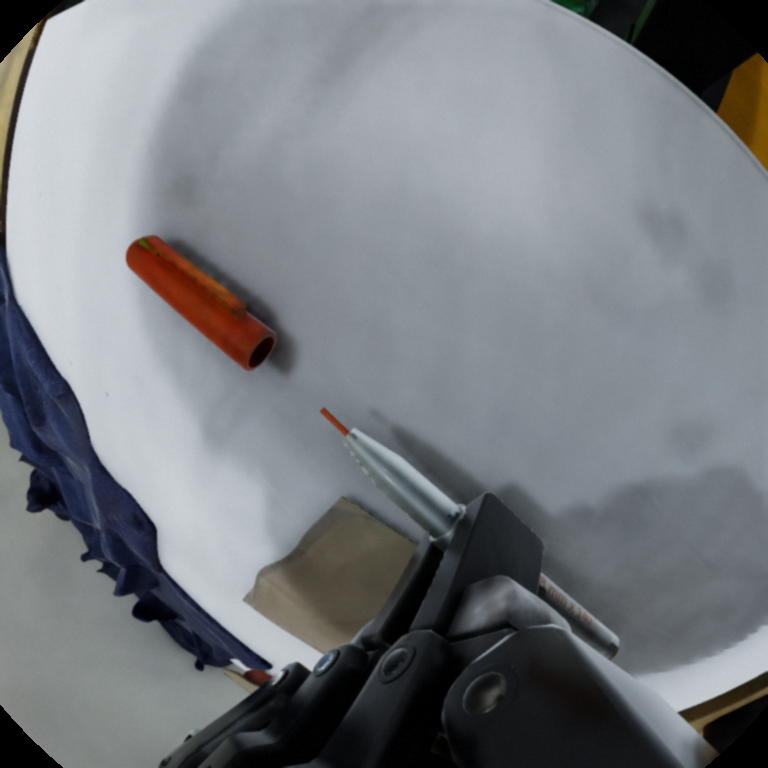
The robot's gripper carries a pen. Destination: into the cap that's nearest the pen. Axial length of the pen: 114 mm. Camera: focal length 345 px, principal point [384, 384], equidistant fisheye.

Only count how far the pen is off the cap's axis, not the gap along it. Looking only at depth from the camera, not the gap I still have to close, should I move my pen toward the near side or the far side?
Toward the far side.
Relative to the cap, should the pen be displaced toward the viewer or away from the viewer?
Away from the viewer
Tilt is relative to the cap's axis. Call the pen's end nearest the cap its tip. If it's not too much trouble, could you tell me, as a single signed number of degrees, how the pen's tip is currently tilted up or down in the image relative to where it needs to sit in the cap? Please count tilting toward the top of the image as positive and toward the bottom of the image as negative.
+7°
